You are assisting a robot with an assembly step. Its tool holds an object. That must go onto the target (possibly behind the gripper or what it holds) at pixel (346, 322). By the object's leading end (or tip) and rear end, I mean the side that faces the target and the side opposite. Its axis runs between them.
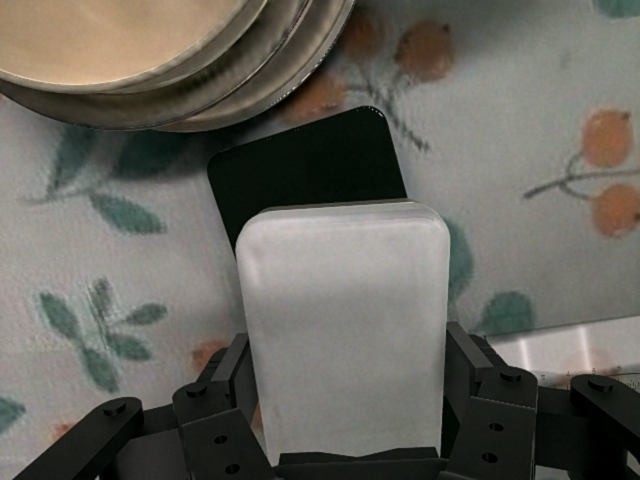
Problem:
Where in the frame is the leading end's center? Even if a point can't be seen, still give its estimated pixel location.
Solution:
(346, 335)

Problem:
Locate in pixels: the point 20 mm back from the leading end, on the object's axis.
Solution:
(349, 371)

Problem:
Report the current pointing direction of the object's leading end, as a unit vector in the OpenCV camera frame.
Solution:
[0.01, -0.37, 0.93]

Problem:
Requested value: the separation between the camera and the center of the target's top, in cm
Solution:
17.6 cm

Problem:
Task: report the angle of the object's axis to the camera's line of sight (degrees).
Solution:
35°

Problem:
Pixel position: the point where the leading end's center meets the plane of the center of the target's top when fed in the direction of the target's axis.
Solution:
(347, 320)

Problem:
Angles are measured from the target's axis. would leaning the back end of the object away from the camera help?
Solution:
no

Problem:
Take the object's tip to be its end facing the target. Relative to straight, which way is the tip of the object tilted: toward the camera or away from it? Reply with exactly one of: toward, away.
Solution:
toward

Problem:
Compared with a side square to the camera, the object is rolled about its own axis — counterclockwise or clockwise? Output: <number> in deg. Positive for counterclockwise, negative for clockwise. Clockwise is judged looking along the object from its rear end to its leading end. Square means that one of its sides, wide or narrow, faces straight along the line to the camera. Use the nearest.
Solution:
-1

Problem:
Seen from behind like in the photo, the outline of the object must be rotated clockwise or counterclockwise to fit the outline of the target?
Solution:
counterclockwise

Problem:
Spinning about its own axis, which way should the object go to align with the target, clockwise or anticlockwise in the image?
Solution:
It should go anticlockwise.

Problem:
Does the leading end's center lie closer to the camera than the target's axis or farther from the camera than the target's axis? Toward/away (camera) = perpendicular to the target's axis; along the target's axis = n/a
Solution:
Closer

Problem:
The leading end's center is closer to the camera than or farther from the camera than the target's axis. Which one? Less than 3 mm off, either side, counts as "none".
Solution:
none

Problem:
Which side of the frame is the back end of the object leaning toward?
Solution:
Right
